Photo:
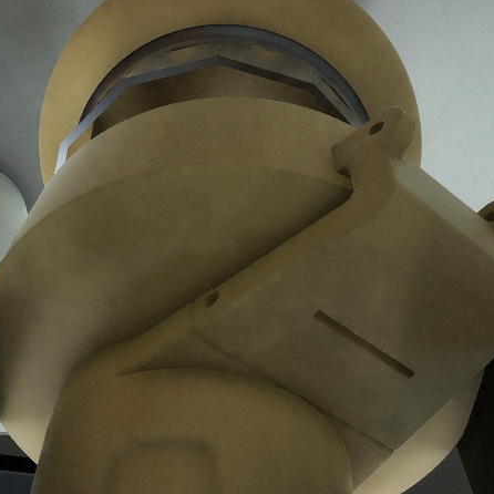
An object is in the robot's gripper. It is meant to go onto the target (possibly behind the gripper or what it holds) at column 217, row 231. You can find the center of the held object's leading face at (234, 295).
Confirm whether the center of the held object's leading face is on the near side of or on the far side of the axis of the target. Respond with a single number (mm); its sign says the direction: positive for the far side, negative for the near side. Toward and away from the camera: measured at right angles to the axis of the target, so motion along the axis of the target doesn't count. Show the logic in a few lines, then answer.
Leading end at (234, 295), target at (217, 231)
Gap along the axis ≈ 15.0 mm
Pushed straight on, it lands at (238, 254)
Its miss has a component of 19.7 px to the far side
Scale that way ≈ 4.91 px/mm
Offset = 19.7 / 4.91 = 4.0 mm
Answer: 4.0

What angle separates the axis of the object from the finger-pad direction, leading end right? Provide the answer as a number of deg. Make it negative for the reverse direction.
1

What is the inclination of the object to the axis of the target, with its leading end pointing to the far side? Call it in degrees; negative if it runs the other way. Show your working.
If it were straight, the object would be seen about 31° from end-on
It's seen about 39° from end-on
Its back end leans 39 - 31 = 8° to the far side, so its leading end points to the near side
Answer: -8

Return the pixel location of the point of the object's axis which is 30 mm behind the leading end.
(222, 449)

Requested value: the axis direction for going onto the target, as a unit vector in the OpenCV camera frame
[0.04, -0.39, 0.92]

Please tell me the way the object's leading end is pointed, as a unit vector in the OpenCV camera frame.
[0.04, -0.53, 0.85]

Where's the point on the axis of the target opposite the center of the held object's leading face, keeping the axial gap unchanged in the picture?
(211, 271)

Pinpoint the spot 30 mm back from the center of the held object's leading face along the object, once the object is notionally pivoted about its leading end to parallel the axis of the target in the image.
(223, 422)

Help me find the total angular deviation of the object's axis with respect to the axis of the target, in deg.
9°
